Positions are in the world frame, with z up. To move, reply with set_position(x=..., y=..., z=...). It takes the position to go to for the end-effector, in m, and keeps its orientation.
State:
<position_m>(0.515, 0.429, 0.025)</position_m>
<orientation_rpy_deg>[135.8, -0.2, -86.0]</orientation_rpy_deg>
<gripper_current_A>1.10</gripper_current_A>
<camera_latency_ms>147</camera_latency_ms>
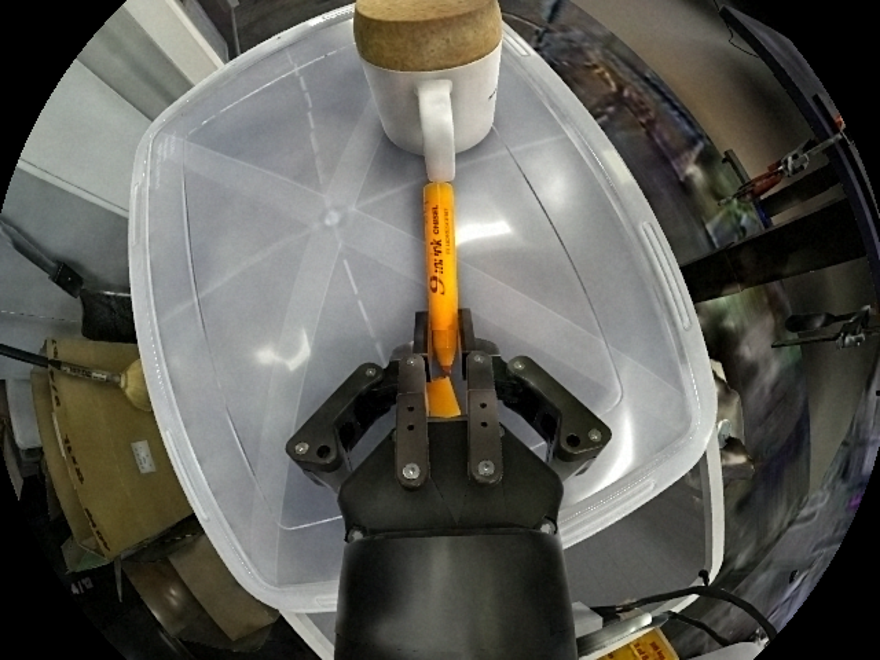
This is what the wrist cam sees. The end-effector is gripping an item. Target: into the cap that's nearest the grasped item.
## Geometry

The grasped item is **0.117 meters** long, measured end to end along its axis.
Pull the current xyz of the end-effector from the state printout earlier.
(0.515, 0.429, 0.025)

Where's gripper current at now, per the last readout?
1.10 A
